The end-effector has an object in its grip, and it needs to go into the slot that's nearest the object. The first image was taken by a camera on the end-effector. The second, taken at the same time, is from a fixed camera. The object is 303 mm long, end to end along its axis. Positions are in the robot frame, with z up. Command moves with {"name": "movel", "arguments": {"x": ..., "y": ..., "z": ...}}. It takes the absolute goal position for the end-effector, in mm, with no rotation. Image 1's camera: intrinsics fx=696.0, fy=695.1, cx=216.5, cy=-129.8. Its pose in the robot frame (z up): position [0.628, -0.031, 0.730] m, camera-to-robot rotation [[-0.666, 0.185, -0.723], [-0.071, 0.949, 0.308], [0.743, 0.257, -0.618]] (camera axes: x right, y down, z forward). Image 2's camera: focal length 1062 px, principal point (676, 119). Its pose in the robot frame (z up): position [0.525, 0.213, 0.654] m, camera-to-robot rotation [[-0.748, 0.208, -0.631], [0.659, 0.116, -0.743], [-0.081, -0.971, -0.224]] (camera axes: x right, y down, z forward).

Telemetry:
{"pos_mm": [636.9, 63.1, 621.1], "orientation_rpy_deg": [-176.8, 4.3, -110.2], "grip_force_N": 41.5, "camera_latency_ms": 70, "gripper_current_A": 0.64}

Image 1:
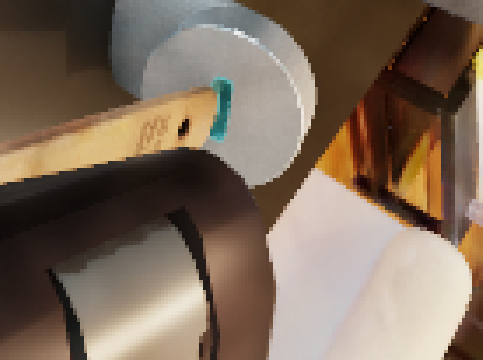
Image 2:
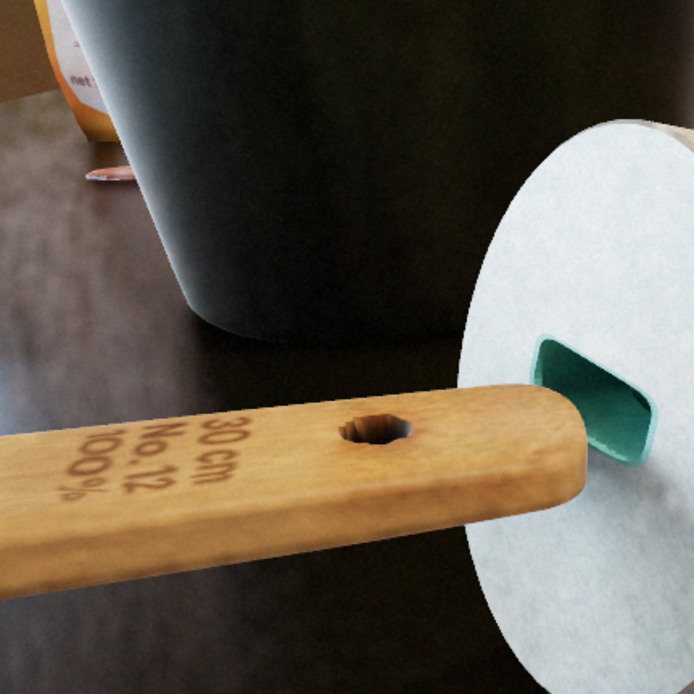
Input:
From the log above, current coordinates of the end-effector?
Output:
[636.9, 63.1, 621.1]
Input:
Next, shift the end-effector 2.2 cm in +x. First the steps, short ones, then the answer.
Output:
Now at [636.9, 63.1, 621.1]
Move by [22.0, 0.0, 0.0]
x: 636.9 + 22.0 = 658.9
y: 63.1 + 0.0 = 63.1
z: 621.1 + 0.0 = 621.1
Answer: {"name": "movel", "arguments": {"x": 658.9, "y": 63.1, "z": 621.1}}
